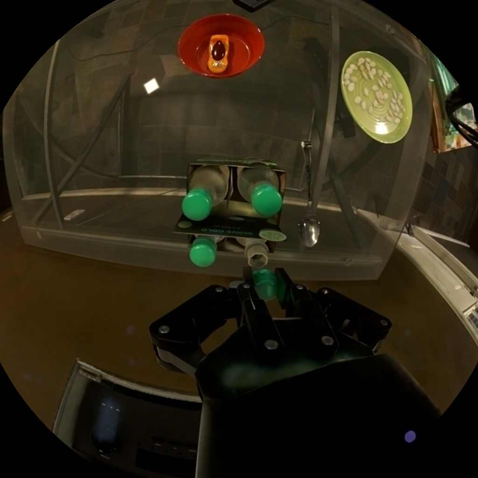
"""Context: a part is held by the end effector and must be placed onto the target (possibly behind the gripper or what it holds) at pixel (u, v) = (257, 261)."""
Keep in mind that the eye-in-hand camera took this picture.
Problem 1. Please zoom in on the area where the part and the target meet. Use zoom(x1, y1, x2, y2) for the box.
zoom(220, 220, 320, 320)
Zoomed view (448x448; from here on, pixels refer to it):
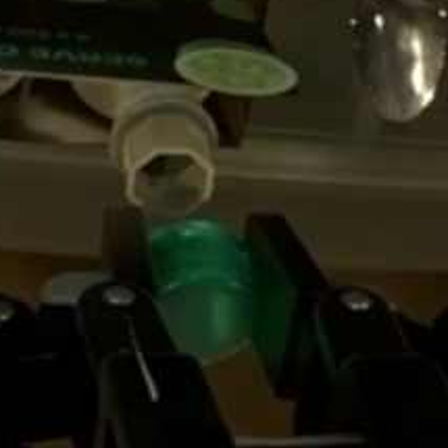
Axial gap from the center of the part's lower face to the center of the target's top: 20.9 mm
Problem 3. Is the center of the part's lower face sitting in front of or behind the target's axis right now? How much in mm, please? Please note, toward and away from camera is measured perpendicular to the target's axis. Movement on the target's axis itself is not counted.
Behind, 6.1 mm
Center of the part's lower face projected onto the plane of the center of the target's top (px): [176, 204]
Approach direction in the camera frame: [-0.02, -0.50, 0.86]
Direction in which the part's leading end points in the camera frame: [-0.01, -0.48, 0.88]
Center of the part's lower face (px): [187, 266]
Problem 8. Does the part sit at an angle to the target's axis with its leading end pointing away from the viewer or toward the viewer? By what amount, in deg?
Away, 2°
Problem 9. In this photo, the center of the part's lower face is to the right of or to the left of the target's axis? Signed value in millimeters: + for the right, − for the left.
0.6
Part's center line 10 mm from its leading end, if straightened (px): [193, 301]
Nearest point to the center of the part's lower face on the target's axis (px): [180, 246]
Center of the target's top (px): [170, 183]
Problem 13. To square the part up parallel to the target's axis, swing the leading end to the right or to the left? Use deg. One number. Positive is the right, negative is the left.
0
